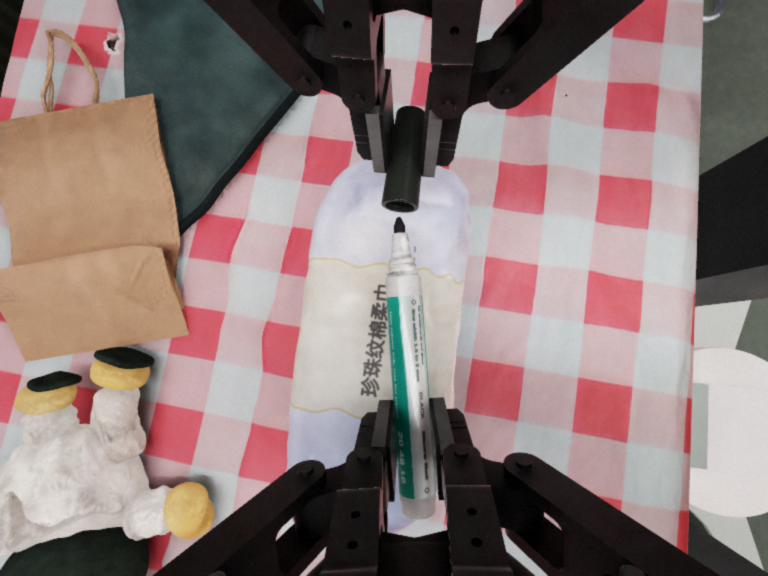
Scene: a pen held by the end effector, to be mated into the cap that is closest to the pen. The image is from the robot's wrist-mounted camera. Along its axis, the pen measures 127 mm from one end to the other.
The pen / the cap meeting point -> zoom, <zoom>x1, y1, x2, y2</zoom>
<zoom>350, 170, 450, 270</zoom>
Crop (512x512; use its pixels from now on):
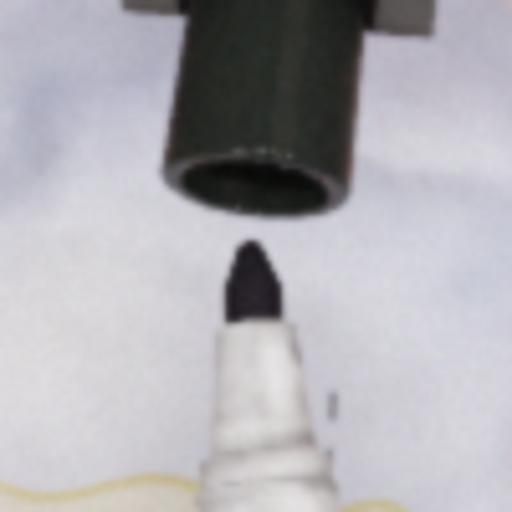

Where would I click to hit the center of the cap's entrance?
[255, 188]

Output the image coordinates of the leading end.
[249, 242]

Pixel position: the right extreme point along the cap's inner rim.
[329, 197]

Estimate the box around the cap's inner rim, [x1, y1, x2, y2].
[181, 161, 329, 213]

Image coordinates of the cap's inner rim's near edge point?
[258, 162]

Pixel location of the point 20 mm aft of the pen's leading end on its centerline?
[265, 470]

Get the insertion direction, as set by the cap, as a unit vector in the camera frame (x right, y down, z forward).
[0.12, -0.99, 0.12]

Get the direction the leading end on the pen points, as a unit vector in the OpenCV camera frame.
[-0.07, -1.00, 0.06]

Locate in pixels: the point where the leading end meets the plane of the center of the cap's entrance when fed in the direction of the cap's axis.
[254, 203]

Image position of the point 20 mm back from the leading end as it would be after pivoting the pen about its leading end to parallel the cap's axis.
[221, 466]

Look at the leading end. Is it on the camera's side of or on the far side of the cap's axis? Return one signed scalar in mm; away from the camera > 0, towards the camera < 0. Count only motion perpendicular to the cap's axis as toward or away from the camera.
4

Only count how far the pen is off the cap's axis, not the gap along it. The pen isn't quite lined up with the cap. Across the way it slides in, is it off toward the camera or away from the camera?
away

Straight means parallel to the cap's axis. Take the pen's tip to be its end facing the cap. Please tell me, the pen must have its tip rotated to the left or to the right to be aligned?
To the right.

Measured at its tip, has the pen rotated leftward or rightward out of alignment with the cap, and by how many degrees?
Leftward, 11°

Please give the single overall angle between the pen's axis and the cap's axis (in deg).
11 degrees
